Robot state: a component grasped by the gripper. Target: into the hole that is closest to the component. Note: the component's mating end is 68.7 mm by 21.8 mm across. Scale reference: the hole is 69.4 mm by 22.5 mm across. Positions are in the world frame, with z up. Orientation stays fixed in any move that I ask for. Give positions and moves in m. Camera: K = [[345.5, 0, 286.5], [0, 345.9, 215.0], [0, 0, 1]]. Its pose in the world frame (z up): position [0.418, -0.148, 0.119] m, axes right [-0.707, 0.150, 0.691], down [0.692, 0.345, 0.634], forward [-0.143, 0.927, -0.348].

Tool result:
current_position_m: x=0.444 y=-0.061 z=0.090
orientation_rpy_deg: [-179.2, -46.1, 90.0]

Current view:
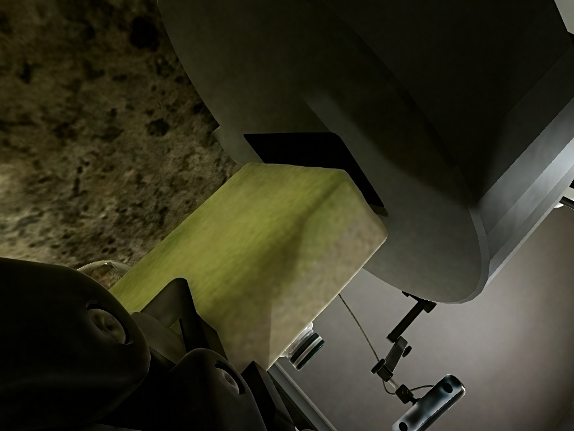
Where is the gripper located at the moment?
x=0.444 y=-0.061 z=0.090
